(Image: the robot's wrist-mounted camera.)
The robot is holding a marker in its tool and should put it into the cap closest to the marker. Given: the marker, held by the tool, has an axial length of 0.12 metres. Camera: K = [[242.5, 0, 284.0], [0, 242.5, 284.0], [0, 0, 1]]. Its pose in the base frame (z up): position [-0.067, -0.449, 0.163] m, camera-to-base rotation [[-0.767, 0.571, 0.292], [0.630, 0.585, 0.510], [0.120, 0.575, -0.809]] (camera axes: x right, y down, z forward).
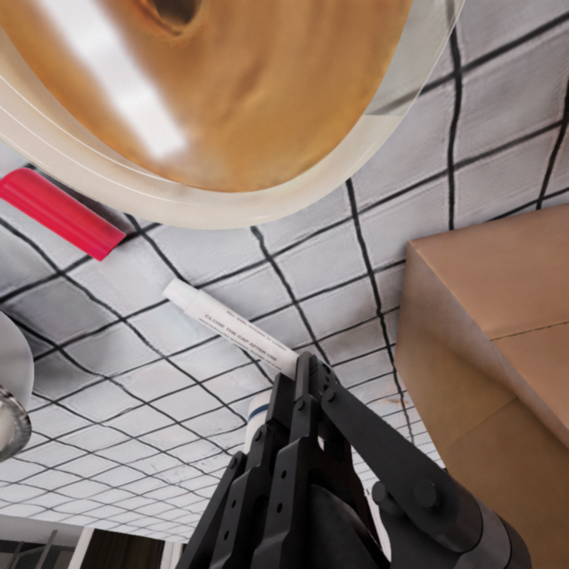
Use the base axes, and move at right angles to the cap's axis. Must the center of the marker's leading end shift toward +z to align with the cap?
Yes
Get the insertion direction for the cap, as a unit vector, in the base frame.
[0.00, -1.00, 0.00]
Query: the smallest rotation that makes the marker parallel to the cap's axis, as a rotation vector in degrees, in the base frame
[-10, 0, -9]
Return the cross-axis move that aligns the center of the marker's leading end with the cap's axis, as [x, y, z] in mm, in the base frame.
[-3.6, 0.0, 4.3]
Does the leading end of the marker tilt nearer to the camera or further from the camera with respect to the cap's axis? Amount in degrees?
14 degrees further
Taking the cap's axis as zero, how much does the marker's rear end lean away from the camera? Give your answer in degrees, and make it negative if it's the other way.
-14
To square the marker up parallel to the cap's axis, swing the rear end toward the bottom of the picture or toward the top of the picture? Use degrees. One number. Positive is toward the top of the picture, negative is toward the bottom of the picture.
-1
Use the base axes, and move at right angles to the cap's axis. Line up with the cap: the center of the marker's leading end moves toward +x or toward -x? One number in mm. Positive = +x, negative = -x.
-4
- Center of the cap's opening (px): [113, 248]
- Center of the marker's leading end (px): [168, 285]
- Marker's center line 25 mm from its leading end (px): [208, 311]
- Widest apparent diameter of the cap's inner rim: 31 px
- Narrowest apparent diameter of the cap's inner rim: 1 px
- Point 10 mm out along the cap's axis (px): [135, 262]
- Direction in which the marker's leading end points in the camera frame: [-0.75, -0.58, -0.31]
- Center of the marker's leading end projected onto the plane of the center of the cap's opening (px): [113, 248]
